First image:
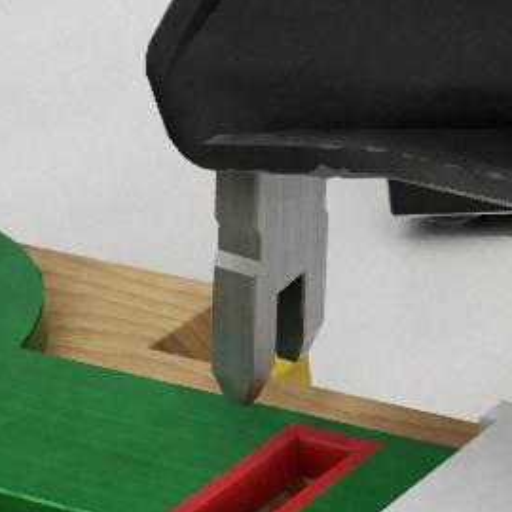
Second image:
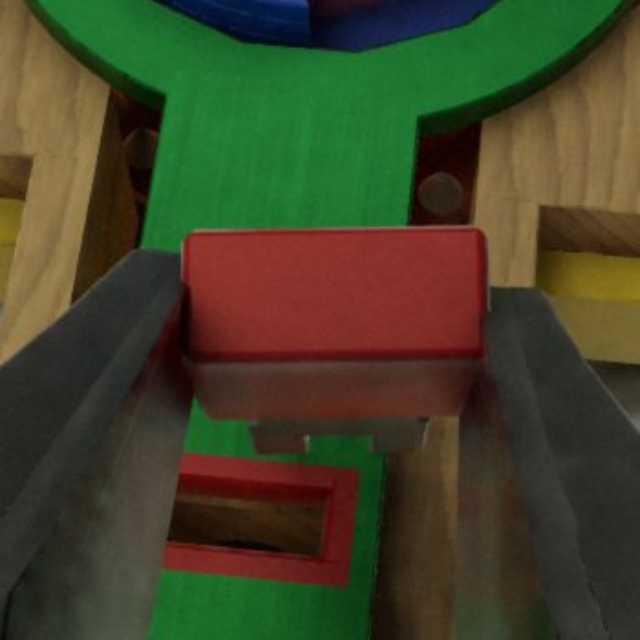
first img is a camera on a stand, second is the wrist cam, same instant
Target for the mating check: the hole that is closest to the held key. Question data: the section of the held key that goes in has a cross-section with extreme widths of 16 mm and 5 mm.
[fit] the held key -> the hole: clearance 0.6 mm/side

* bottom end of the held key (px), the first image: [267, 378]
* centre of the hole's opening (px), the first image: [275, 480]
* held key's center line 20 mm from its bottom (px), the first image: [272, 211]
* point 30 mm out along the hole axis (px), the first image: [244, 214]
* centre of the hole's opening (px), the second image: [236, 515]
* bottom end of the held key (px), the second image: [338, 435]
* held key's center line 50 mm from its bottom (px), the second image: [335, 299]
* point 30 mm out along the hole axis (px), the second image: [219, 404]
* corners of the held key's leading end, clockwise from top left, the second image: [264, 419], [413, 417], [413, 451], [264, 454]
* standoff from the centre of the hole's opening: 6.1 mm
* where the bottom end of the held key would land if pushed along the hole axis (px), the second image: [339, 456]
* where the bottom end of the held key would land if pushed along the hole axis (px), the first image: [273, 429]
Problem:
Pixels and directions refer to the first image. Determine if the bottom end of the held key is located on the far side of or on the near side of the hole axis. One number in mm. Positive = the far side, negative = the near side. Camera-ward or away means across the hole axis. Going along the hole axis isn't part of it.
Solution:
11.7
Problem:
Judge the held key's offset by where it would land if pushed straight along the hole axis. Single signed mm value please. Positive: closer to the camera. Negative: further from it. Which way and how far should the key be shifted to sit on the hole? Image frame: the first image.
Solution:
11.7
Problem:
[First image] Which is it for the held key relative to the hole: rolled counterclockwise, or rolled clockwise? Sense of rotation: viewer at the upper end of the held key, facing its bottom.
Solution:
counterclockwise
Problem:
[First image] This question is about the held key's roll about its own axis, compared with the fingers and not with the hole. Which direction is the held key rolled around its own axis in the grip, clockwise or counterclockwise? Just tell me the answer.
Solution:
counterclockwise
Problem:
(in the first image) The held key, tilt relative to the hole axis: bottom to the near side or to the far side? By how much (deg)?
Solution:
far side, 5.2 degrees
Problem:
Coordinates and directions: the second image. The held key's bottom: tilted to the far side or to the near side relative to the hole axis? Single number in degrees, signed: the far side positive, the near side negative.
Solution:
8.9
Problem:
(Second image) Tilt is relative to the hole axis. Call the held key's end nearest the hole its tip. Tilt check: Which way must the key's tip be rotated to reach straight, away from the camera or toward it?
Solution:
The tip must be rotated 8.9° toward the camera.
